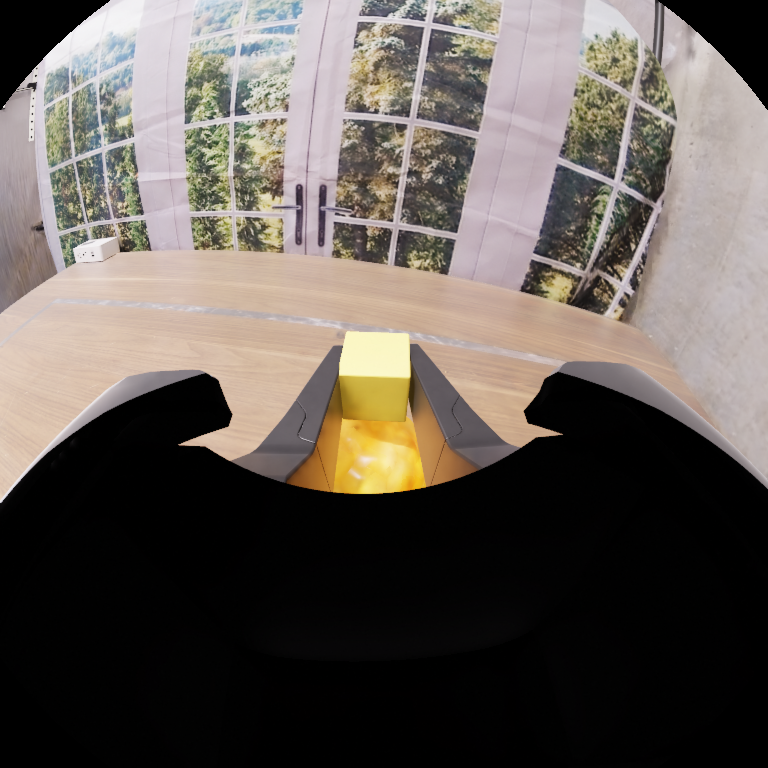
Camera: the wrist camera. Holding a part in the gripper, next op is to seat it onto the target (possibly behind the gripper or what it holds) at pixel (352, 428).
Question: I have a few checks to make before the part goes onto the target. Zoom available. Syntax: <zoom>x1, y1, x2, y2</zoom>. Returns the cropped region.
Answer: <zoom>310, 320, 450, 460</zoom>
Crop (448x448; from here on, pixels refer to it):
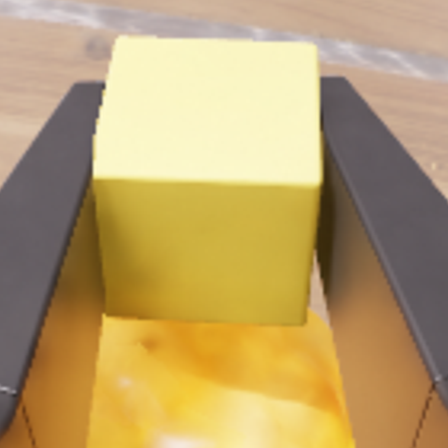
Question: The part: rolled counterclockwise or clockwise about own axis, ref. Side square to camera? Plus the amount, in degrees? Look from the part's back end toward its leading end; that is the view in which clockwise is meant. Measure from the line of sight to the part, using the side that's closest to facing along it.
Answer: Clockwise, 3.5 degrees
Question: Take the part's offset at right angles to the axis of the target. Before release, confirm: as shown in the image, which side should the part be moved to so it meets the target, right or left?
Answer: Left
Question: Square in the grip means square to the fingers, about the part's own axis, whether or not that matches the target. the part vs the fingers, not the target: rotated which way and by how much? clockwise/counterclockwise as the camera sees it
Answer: clockwise, 5.2°
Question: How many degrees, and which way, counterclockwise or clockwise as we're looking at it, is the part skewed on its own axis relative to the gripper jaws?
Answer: 5.2 degrees clockwise
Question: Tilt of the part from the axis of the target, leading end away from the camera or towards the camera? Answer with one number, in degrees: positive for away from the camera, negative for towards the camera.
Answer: 5.8
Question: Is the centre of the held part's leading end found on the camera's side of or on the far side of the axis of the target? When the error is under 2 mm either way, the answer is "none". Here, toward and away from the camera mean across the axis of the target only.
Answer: Far side
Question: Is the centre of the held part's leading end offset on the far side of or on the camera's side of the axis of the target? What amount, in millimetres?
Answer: Far side, 8.6 mm
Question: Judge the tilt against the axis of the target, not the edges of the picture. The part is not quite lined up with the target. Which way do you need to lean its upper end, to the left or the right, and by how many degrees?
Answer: To the right, 5.9°
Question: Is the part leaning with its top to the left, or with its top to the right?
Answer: Top to the left
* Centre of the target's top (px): (136, 346)
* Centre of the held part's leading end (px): (210, 249)
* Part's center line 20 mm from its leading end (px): (210, 132)
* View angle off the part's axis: 42.2 degrees
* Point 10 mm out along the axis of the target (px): (141, 292)
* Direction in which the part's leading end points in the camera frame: [-0.02, 0.70, 0.71]
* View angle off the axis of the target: 42.1 degrees
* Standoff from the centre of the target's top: 10.6 mm
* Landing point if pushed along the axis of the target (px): (202, 307)
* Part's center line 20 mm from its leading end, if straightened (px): (229, 123)
